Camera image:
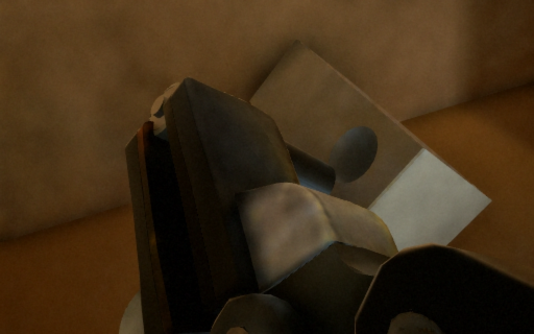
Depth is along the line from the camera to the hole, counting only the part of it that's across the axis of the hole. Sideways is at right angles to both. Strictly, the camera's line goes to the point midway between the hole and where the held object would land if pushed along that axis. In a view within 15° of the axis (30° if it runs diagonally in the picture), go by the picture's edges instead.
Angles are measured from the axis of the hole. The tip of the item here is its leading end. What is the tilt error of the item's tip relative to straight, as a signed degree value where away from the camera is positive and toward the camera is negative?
+3.9°
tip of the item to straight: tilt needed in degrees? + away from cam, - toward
-3.9°
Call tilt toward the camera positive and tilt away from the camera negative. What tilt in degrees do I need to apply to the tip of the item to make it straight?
+3.9°
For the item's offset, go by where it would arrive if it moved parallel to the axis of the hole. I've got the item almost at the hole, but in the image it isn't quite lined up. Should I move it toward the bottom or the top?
top
